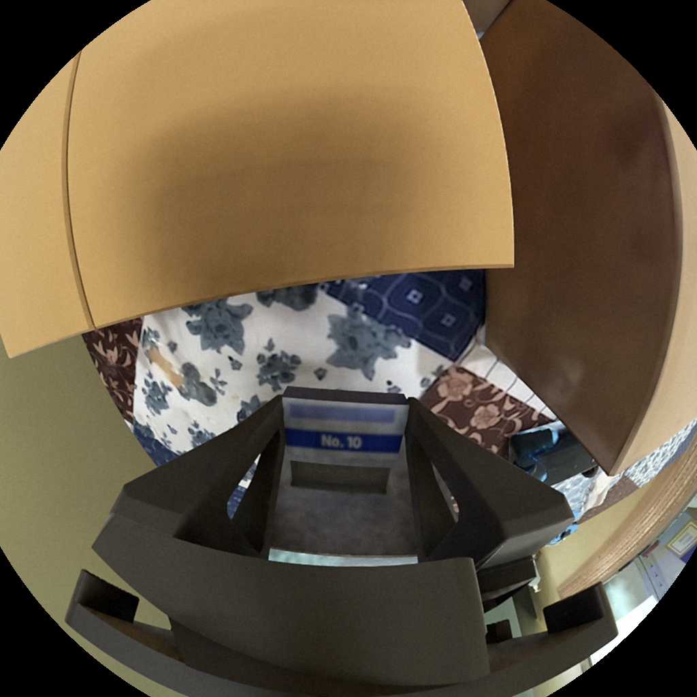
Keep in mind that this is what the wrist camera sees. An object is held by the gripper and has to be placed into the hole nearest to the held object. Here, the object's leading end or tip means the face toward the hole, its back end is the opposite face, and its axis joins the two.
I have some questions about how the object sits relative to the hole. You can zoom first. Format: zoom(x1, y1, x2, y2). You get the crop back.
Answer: zoom(220, 380, 450, 610)
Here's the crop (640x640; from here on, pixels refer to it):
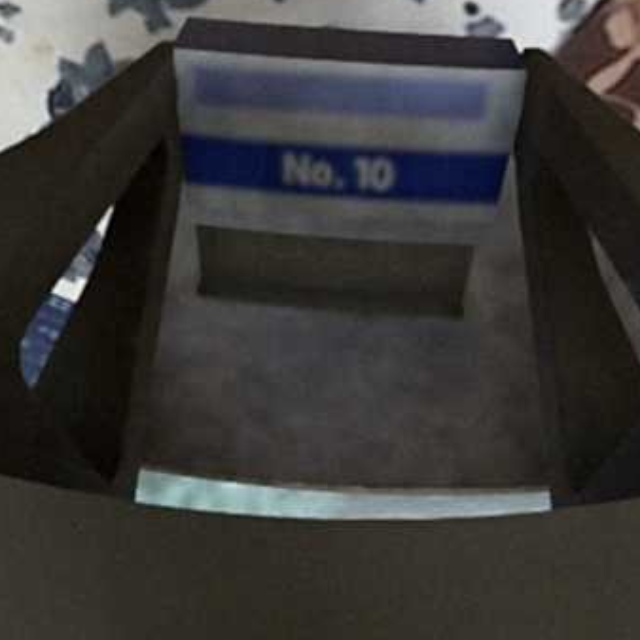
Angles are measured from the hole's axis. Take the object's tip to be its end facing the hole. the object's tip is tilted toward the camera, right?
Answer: yes
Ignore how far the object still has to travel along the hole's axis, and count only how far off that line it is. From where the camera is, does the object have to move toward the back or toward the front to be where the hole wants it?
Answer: back
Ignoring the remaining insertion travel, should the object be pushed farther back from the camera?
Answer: Yes.
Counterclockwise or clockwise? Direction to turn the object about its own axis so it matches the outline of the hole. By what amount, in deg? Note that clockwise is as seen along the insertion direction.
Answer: Clockwise, 1 deg
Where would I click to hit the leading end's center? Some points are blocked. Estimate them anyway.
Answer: (341, 196)
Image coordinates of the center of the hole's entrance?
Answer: (332, 273)
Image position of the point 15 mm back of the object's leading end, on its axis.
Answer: (346, 117)
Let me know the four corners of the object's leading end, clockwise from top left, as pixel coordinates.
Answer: (199, 164), (482, 179), (495, 223), (185, 207)
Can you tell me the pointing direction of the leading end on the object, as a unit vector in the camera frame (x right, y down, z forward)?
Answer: [-0.07, 0.97, 0.24]
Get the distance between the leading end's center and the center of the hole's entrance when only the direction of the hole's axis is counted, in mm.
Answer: 24 mm
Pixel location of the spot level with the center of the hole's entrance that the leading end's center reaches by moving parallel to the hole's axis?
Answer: (333, 284)
